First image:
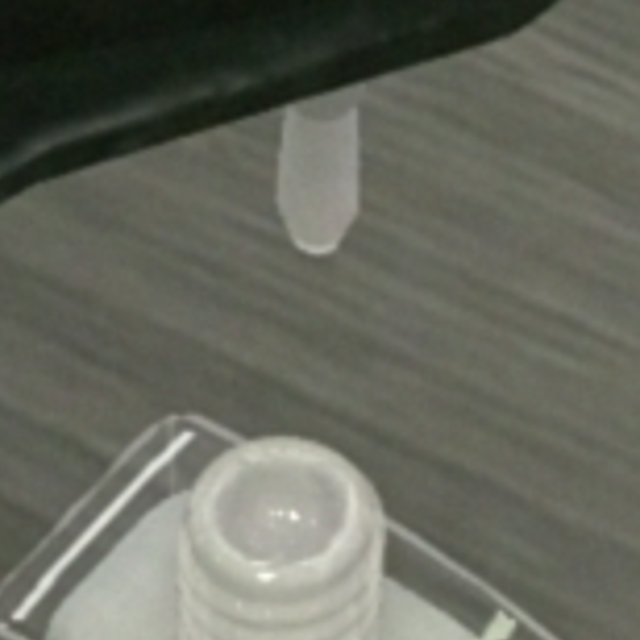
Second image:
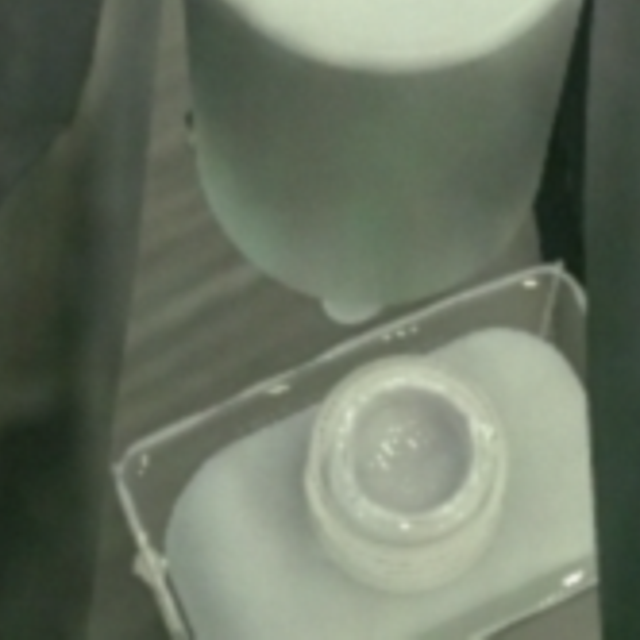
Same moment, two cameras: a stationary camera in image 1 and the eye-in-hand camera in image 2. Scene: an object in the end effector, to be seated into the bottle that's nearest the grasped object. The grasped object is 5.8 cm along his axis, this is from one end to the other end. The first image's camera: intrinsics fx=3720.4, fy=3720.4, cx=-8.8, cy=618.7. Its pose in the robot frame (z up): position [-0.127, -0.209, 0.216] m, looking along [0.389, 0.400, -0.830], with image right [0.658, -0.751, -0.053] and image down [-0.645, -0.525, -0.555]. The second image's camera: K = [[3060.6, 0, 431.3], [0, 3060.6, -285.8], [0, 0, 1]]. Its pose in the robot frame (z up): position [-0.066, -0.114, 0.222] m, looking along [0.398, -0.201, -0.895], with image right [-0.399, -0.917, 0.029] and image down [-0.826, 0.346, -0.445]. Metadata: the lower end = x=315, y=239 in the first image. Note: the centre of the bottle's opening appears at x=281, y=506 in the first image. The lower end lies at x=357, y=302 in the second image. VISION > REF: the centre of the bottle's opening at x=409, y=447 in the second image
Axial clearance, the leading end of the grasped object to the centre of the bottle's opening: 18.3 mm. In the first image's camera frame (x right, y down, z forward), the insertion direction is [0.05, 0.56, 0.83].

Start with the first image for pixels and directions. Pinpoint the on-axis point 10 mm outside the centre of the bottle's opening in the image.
x=283, y=399
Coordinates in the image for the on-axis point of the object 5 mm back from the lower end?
x=318, y=178
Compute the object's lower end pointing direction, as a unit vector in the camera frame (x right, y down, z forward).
[0.04, 0.55, 0.84]
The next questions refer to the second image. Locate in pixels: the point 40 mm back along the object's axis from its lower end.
x=377, y=34
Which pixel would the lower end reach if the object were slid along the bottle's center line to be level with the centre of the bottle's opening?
x=355, y=387
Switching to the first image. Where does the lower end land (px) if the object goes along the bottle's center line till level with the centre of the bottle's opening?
x=309, y=443
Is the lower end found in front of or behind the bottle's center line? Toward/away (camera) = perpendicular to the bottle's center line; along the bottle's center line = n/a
behind
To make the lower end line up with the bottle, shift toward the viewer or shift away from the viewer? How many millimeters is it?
toward, 4.4 mm
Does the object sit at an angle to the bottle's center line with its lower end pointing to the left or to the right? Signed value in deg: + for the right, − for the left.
-1
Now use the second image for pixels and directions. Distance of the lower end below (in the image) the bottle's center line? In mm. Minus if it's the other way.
-3.5
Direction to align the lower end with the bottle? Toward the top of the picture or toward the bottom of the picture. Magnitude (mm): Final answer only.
down, 3.5 mm
